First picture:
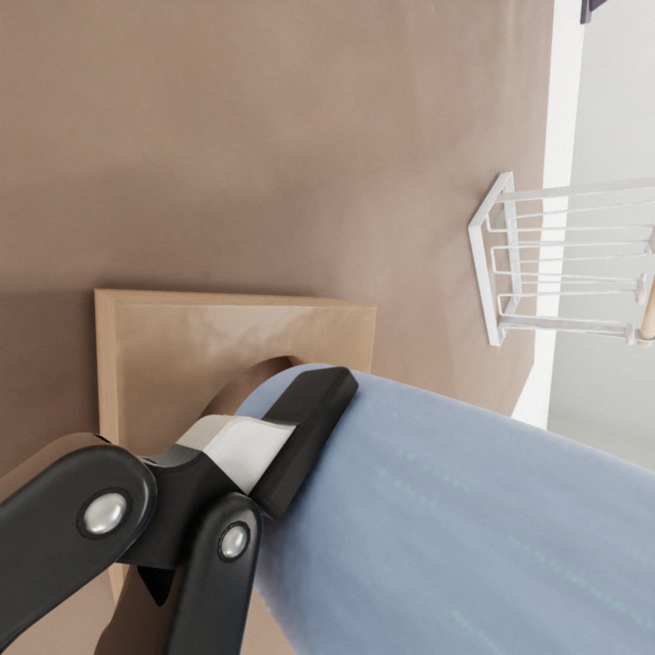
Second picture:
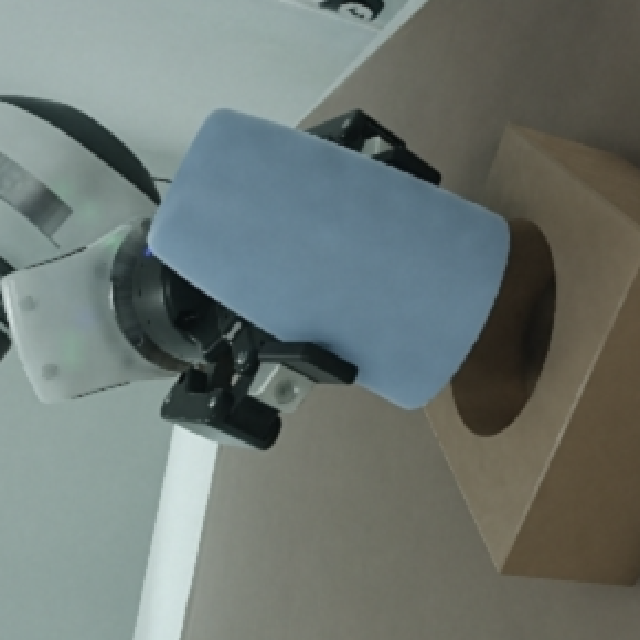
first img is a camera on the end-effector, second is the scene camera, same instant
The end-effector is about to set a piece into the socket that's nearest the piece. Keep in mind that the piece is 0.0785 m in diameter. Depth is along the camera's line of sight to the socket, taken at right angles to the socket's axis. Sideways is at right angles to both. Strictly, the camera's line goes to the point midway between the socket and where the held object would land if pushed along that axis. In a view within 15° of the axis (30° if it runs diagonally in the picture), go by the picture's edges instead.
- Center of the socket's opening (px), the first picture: (276, 444)
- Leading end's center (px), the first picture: (311, 457)
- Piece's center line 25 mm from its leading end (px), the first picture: (347, 483)
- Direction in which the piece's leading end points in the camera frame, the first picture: [-0.55, 0.03, 0.83]
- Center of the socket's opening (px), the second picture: (497, 325)
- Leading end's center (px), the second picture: (452, 311)
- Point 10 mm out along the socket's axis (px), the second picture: (473, 321)
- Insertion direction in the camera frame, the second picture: [0.92, 0.20, 0.35]
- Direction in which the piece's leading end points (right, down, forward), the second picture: [0.86, 0.43, 0.25]
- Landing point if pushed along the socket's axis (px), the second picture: (502, 322)
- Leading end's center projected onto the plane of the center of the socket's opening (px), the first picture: (282, 436)
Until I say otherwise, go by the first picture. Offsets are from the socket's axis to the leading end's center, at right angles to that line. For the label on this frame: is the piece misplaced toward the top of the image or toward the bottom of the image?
Top
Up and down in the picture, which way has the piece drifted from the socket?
Up
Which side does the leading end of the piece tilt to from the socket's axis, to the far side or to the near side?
Far side
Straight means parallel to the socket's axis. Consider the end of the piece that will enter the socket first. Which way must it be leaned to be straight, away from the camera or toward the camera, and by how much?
Toward the camera, 15°
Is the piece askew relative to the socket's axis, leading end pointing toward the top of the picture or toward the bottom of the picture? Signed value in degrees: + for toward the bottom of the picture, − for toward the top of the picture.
1
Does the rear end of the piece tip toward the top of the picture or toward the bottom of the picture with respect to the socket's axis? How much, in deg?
1° up
